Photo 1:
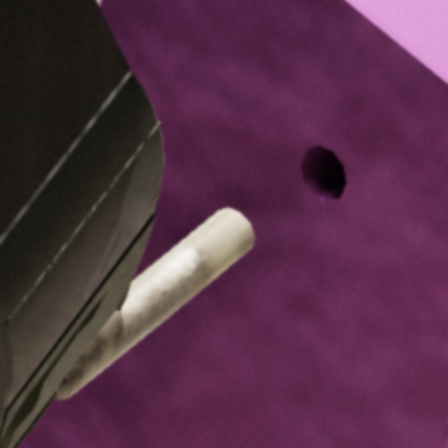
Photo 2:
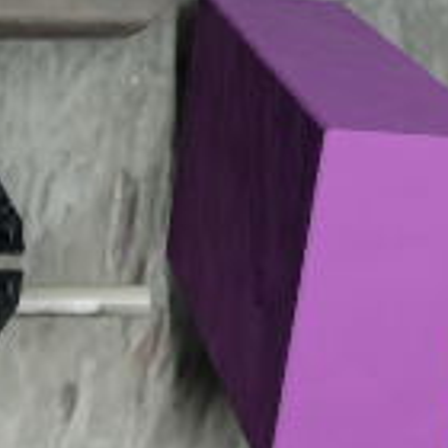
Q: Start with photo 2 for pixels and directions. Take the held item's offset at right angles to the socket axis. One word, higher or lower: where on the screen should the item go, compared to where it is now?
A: higher
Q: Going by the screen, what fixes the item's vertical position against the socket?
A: Bring it higher
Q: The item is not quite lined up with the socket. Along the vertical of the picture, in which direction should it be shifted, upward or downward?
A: Upward
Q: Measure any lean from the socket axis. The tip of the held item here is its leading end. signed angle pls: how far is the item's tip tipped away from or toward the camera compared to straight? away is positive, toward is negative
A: -11°
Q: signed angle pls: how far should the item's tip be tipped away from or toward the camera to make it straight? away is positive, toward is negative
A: +11°
